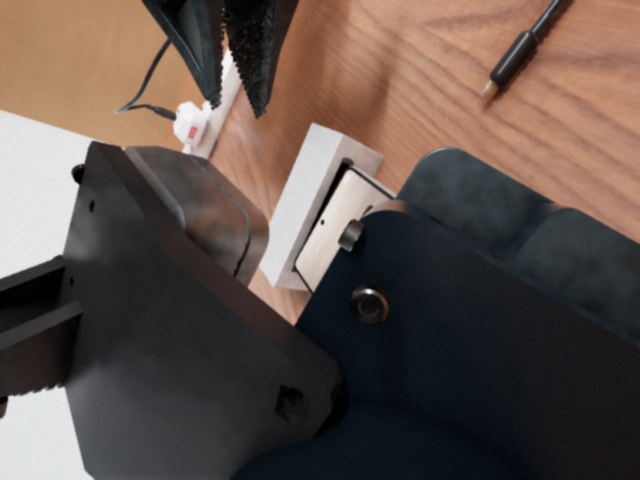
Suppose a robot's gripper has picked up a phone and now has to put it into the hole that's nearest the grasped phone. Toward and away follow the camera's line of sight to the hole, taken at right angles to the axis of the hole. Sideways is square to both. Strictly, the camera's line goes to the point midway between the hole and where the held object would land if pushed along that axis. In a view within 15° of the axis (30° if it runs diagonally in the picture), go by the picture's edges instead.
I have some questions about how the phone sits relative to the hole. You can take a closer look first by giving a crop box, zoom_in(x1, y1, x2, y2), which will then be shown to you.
zoom_in(210, 140, 410, 340)
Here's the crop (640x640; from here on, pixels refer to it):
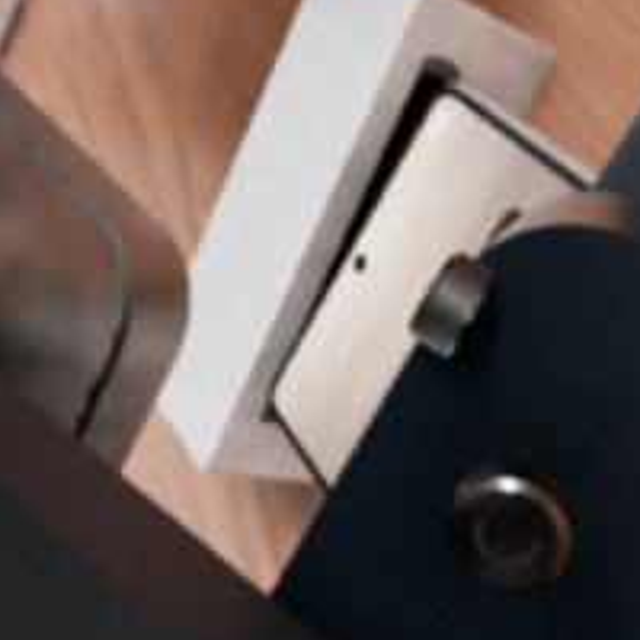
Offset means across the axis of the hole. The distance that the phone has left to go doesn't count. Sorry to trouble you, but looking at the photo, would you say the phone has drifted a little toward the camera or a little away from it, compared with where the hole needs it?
toward
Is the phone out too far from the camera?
No
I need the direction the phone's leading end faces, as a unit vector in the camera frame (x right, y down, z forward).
[-0.47, -0.56, 0.69]
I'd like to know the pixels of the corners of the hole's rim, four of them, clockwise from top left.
(421, 69), (454, 85), (299, 414), (265, 408)
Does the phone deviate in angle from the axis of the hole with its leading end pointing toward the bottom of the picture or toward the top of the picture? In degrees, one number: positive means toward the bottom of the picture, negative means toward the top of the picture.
-6
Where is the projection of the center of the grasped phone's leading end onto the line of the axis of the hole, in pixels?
(373, 264)
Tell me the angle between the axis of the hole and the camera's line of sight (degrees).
39 deg
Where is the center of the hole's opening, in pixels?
(357, 251)
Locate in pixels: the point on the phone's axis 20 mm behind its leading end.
(410, 304)
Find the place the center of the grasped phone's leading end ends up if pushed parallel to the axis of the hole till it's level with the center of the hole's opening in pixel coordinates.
(344, 237)
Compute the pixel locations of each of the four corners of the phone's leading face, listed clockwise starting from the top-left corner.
(437, 82), (466, 96), (294, 395), (263, 390)
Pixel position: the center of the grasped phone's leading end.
(360, 250)
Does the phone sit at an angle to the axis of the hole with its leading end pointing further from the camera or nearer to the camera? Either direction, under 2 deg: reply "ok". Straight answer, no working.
nearer
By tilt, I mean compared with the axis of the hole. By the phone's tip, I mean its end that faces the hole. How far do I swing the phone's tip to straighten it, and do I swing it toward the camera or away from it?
4°, away from the camera
